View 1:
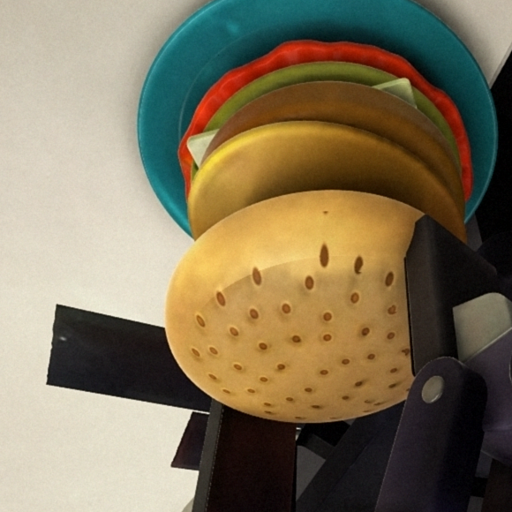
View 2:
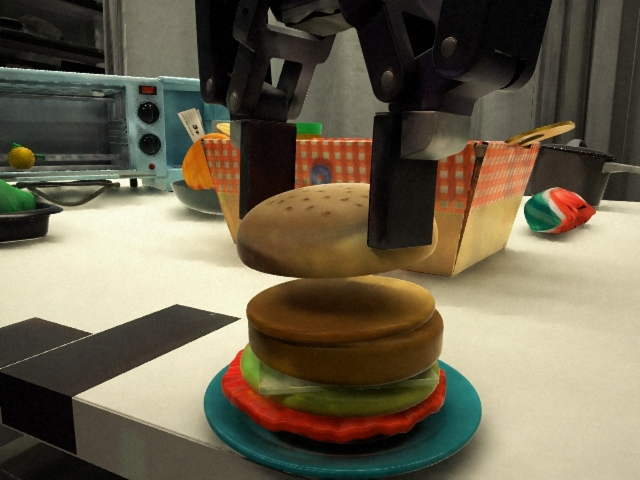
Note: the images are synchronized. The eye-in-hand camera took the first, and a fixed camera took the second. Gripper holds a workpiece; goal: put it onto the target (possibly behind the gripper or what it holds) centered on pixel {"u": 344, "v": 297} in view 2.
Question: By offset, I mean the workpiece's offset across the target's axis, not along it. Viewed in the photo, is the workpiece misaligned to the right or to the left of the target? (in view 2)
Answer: Left
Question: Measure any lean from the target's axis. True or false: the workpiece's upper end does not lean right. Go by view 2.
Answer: true
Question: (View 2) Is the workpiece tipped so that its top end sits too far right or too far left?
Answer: left
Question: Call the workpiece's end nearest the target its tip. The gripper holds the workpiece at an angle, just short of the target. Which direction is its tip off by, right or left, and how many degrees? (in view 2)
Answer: Right, 4 degrees
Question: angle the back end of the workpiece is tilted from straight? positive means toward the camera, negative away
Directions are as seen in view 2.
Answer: +4°
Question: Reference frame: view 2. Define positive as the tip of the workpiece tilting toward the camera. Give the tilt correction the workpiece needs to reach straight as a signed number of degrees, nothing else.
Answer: 4
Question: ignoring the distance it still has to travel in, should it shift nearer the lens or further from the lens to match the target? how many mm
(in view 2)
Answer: nearer the lens, 4 mm
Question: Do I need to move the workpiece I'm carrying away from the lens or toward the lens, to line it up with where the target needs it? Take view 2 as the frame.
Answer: I need to move it toward the lens.
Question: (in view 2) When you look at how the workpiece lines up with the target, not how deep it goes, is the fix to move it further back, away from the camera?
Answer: No
